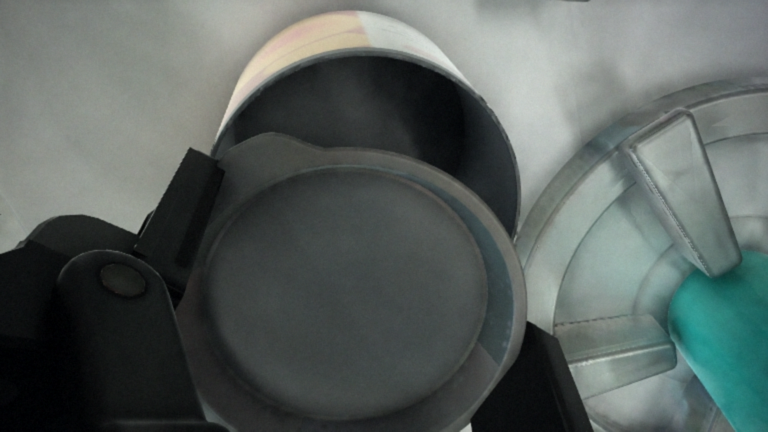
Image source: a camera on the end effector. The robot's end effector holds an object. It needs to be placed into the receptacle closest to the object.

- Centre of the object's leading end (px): (345, 300)
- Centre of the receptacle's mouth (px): (364, 212)
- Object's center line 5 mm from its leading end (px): (346, 314)
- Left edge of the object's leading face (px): (197, 319)
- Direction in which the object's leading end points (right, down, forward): [-0.08, -0.38, 0.92]
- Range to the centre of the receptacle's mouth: 13.5 cm
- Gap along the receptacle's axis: 8.1 mm
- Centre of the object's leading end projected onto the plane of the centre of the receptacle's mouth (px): (344, 281)
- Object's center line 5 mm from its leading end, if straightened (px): (346, 314)
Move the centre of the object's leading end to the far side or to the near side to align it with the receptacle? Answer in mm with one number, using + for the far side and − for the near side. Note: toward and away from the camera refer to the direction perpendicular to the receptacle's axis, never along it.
-14.2
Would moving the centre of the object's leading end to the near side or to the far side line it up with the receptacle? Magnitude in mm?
Near side, 14.2 mm
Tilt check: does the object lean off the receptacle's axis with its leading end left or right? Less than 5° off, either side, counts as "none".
none
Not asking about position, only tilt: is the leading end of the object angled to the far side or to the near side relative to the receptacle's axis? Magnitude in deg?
Far side, 0.4°
